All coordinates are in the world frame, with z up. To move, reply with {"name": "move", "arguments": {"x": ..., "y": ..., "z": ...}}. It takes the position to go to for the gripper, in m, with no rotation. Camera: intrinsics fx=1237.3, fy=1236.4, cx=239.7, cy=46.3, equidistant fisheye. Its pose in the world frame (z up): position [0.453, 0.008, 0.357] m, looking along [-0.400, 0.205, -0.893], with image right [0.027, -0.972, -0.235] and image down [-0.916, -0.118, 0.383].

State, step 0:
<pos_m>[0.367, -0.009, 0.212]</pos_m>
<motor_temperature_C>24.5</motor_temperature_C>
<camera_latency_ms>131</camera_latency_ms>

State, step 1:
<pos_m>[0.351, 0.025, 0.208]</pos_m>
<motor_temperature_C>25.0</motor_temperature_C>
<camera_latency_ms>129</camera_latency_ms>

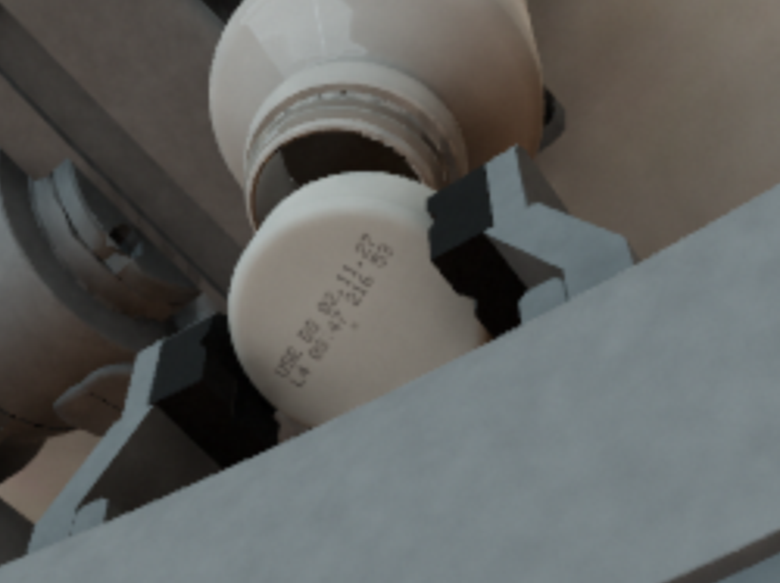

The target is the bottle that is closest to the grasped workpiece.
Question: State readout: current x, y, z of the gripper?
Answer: [0.351, 0.025, 0.208]
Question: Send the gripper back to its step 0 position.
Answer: {"name": "move", "arguments": {"x": 0.367, "y": -0.009, "z": 0.212}}
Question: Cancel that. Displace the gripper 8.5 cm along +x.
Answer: {"name": "move", "arguments": {"x": 0.436, "y": 0.025, "z": 0.208}}
